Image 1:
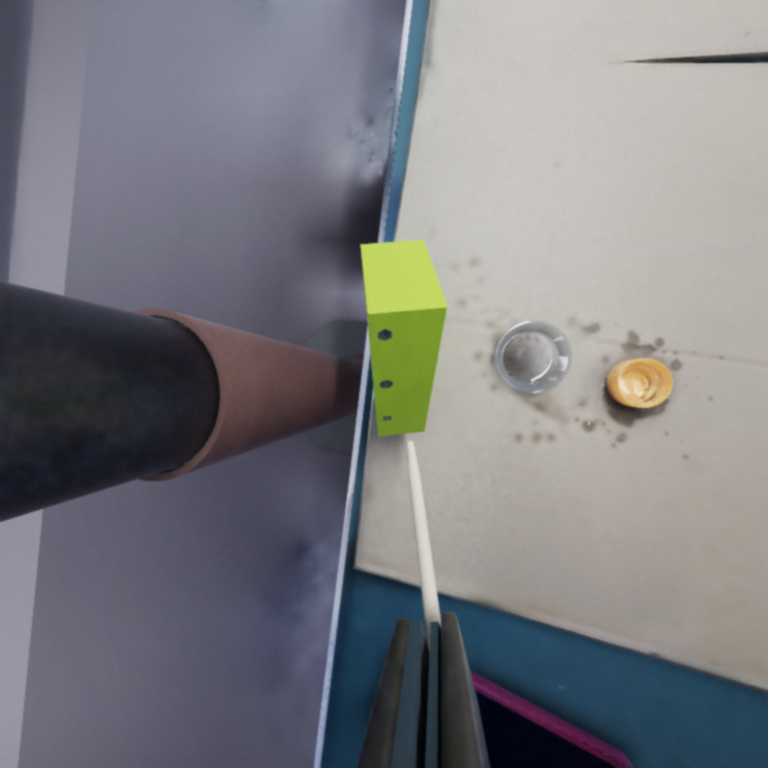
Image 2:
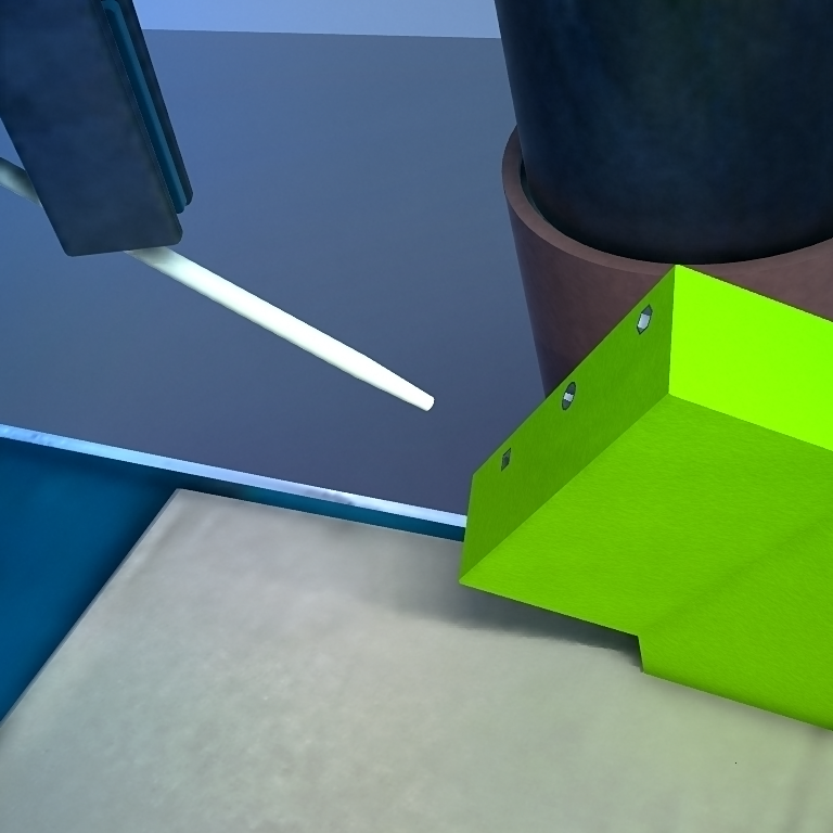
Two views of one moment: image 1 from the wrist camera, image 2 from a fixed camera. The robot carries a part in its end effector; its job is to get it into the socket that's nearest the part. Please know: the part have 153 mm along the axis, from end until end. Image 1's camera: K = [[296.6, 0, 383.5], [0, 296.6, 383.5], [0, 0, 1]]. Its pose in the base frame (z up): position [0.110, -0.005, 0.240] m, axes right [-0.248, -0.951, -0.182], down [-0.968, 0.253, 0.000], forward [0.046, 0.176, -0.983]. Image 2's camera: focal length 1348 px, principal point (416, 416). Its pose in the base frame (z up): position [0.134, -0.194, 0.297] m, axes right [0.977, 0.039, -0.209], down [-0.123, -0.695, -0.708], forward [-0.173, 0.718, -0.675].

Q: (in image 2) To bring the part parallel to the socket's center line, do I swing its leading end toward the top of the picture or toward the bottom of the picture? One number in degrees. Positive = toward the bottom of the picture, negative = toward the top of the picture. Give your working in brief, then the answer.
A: Leading end at (431, 404)
50 mm back along its center line: (227, 294)
If it were straight, that would be at (205, 331)
The difference has a component of 42.0 px toward the top of the picture
At about 4.96 px/mm, that's 42.0 / 4.96 = 8.5 mm
Its back end leans asin(8.5 / 50) = 10° that way, so its leading end points toward the bottom of the picture
Final answer: -10
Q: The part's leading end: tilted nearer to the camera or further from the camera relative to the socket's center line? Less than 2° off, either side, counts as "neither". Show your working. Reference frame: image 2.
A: If it were straight, the part would be seen about 76° from end-on
It's seen about 67° from end-on
Its back end leans 76 - 67 = 9° nearer to the camera, so its leading end points further from the camera
Final answer: further
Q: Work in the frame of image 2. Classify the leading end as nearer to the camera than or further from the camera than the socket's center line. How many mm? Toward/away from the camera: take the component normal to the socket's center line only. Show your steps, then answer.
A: Image 2: leading end at (431, 404), socket at (568, 396)
Image 1: leading end at (409, 442), socket at (386, 384)
Let g be the gap along the axis, d the offset away from image 2's camera, and s the offset downward in image 2
s ≈ 11.1 mm
In image 2 it looks 27.0 mm out along the axis: 0.94 g + 0.34 d - 0.01 s = 27.0
In image 1 it looks 7.1 mm across the axis (right is positive): -0.61 d + 0.79 s = 7.1
Solving: g = 27.9 mm, d = 2.7 mm
Final answer: further, 2.7 mm
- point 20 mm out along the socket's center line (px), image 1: (391, 419)
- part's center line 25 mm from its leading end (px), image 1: (416, 493)
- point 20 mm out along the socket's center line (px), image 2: (484, 367)
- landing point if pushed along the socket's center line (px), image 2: (548, 443)
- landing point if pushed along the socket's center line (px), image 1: (401, 392)
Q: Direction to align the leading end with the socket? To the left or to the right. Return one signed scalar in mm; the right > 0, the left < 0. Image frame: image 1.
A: -6.8
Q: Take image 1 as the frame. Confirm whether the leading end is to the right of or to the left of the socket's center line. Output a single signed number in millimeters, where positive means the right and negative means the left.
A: 6.8
